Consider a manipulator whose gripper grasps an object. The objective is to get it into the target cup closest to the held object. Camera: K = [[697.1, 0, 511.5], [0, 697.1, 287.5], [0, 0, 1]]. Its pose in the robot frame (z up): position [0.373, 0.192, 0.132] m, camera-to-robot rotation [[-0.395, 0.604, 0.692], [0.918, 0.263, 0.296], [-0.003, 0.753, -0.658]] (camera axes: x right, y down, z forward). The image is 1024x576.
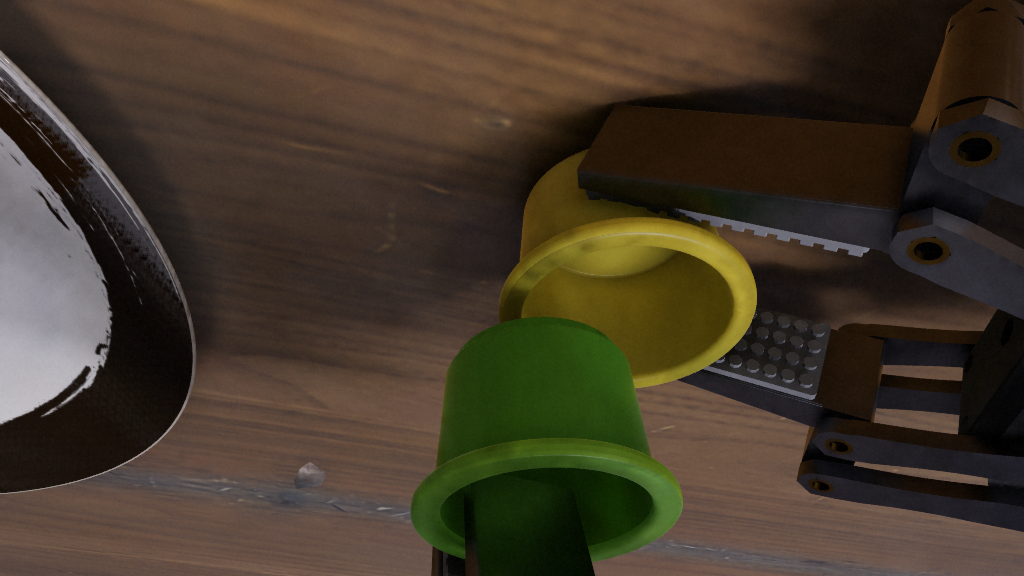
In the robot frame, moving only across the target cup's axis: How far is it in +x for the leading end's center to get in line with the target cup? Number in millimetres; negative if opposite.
-15.5
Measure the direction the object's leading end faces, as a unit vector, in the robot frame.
[0.02, -0.03, -1.00]
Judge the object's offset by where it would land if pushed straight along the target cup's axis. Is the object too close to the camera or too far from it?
Too far
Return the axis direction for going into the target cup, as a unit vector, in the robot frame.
[0.00, 0.00, -1.00]
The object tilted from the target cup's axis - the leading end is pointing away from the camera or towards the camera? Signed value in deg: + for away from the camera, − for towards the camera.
0
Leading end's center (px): (537, 368)
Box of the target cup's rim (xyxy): [520, 248, 733, 379]
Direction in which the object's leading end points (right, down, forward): [-0.03, -0.75, 0.66]
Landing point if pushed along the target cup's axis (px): (536, 345)
